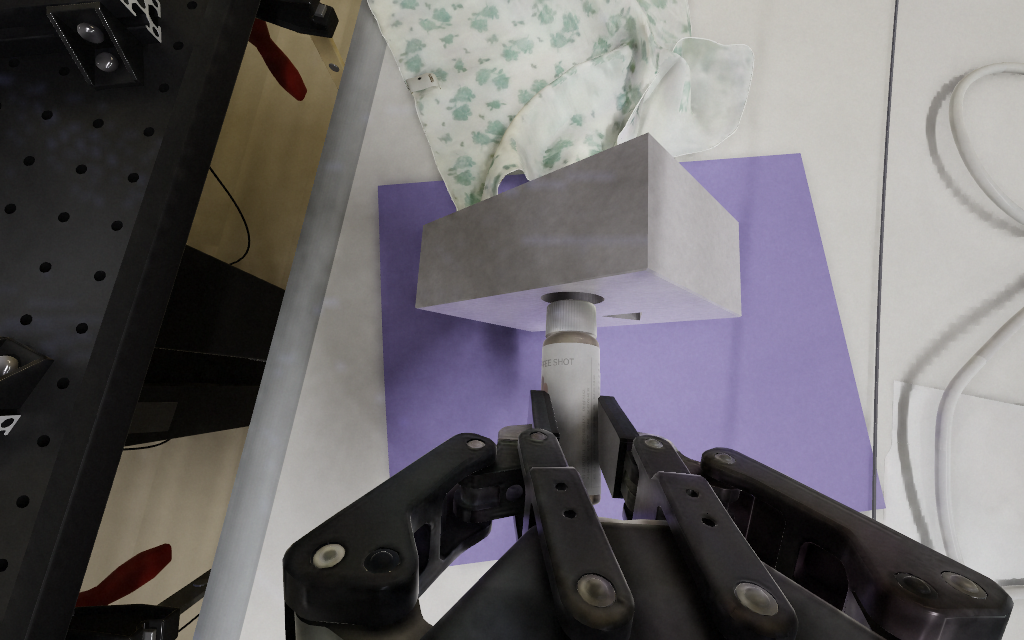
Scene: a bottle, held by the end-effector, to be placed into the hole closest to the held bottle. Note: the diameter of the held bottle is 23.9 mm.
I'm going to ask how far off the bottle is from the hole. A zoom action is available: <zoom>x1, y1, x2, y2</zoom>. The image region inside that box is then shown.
<zoom>410, 260, 710, 560</zoom>
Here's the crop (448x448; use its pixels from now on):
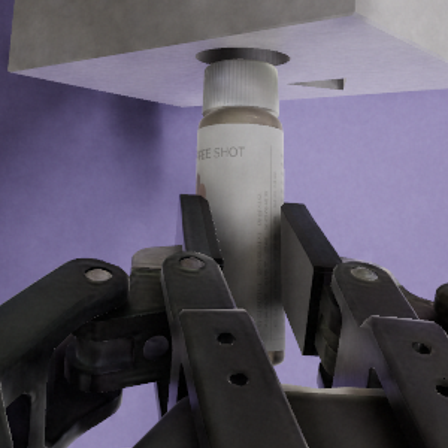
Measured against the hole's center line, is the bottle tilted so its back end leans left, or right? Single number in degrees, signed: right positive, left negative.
1
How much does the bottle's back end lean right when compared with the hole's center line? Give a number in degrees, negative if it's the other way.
1
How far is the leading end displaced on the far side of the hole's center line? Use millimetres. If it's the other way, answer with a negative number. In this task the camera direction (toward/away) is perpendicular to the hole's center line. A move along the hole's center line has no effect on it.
2.7
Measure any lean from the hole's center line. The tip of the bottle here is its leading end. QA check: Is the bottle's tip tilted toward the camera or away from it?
The tip is tilted 7° away from the camera.
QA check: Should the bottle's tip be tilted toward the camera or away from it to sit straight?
The tip should be tilted 7° toward the camera.
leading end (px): (240, 69)
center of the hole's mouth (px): (242, 58)
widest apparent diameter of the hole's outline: 95 px
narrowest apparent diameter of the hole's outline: 20 px
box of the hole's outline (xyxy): [194, 47, 290, 67]
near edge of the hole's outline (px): (242, 47)
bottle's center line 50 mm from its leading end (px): (238, 248)
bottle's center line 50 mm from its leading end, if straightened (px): (234, 247)
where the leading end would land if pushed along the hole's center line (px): (241, 60)
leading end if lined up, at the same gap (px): (241, 67)
